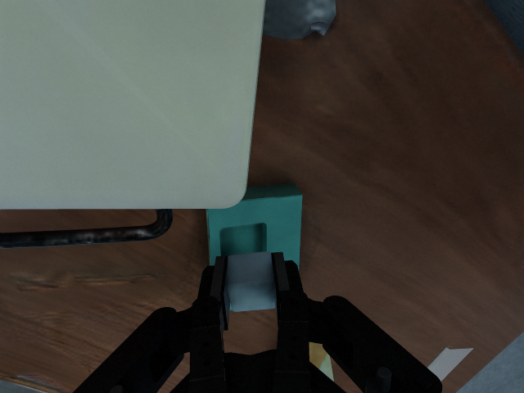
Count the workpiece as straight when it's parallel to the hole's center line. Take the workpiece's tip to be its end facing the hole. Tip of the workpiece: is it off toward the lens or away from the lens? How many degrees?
Toward the lens, 13°
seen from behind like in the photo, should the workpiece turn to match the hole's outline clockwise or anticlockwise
clockwise
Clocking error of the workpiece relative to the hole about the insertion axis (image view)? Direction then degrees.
CCW 5 deg
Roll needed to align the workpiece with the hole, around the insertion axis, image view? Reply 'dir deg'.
cw 5
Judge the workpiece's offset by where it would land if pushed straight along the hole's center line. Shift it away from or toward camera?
Away
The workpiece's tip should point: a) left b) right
a
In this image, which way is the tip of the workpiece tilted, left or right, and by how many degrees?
Right, 12 degrees
